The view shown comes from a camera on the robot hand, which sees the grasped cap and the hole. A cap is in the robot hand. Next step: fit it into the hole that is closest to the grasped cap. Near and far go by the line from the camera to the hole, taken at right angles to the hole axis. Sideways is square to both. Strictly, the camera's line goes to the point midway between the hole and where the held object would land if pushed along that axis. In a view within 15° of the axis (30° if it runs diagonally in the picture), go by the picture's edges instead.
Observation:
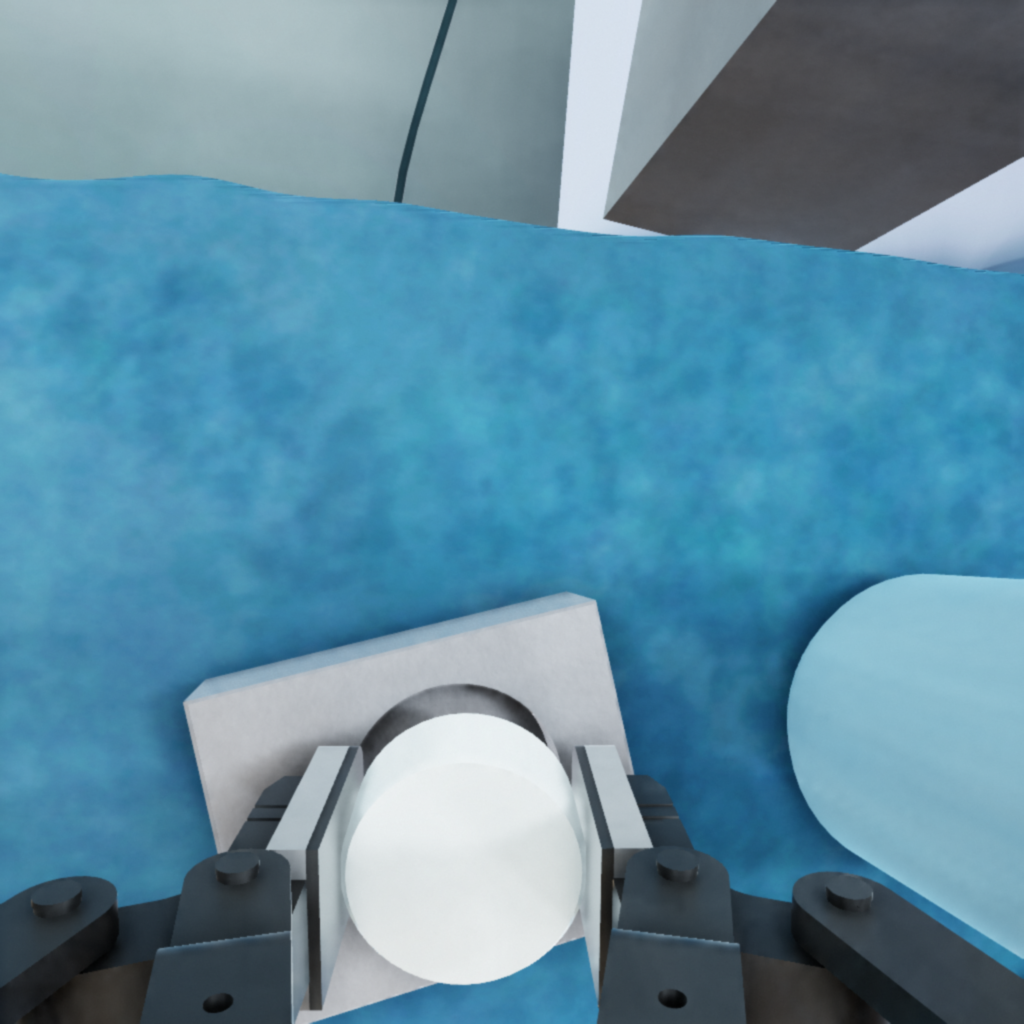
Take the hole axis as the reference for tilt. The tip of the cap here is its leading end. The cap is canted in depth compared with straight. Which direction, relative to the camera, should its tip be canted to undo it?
Away from the camera

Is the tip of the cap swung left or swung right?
It's swung right.

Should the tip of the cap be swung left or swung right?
It should be swung left.

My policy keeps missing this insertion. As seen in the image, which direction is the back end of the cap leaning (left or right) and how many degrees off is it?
Left, 10 degrees
